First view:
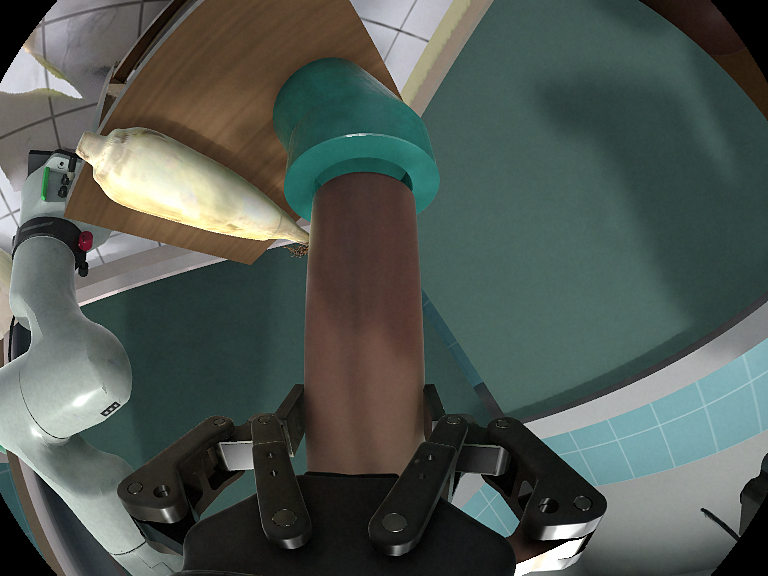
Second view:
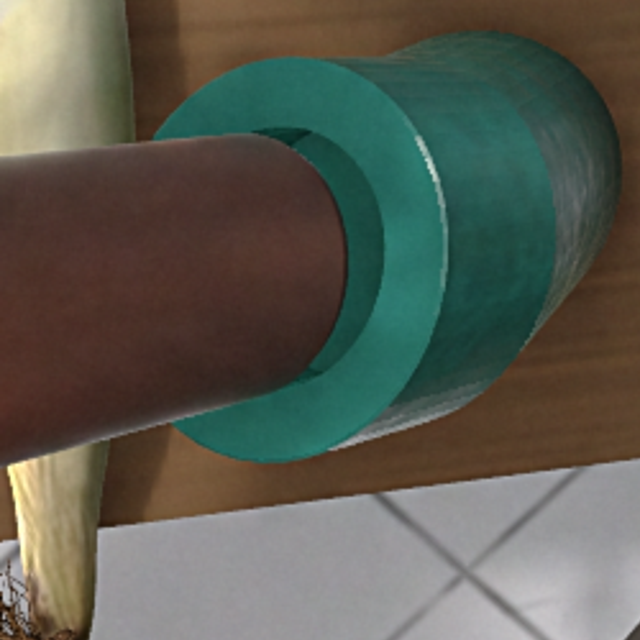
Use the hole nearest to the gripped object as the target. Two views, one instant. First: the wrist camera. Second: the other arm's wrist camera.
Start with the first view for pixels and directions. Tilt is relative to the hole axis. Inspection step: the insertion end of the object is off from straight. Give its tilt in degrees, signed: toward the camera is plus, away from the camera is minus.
5°
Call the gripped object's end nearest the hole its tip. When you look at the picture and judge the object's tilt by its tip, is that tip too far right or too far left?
The tip is too far right.
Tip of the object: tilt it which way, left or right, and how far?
4° to the left
